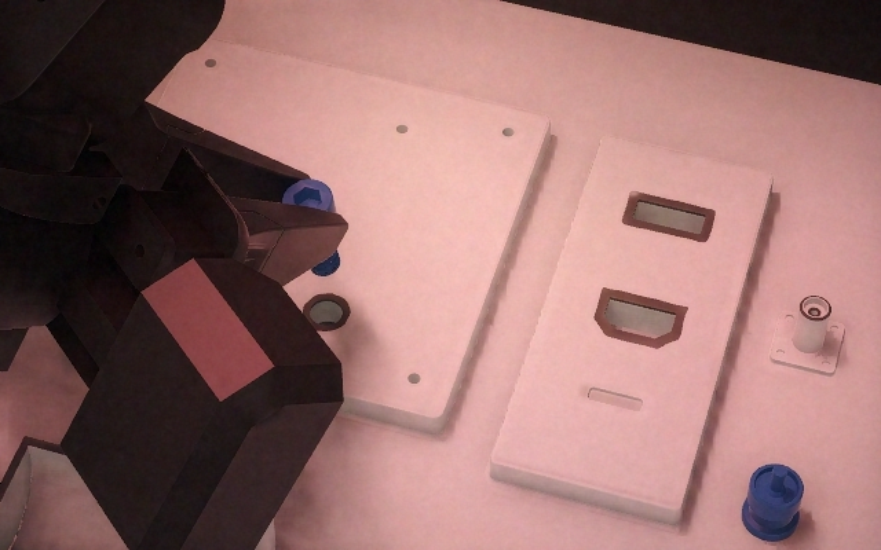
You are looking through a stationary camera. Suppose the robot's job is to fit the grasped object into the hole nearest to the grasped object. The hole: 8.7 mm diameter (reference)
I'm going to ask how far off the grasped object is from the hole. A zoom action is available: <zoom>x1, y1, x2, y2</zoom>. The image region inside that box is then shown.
<zoom>250, 230, 390, 370</zoom>
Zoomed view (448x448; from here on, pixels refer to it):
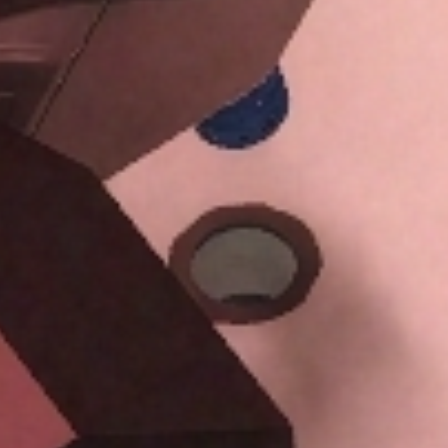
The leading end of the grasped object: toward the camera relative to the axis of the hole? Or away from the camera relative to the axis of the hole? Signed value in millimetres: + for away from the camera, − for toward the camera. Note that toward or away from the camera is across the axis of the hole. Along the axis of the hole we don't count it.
0.6
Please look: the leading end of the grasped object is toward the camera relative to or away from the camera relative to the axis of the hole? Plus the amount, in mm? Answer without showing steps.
0.6 mm away
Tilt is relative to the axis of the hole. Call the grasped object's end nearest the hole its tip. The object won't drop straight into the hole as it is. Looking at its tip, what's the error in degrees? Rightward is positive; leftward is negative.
+8°
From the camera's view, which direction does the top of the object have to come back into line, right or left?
Right
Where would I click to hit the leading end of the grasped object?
(240, 108)
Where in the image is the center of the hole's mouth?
(243, 263)
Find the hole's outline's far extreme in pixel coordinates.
(241, 221)
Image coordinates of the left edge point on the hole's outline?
(190, 265)
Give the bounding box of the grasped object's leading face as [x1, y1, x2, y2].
[189, 67, 290, 150]
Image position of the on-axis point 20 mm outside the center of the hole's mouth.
(236, 114)
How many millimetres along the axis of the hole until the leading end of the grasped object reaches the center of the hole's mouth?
19.9 mm
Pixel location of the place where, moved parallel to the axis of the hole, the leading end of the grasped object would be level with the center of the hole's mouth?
(247, 257)
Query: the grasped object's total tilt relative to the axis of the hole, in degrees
8
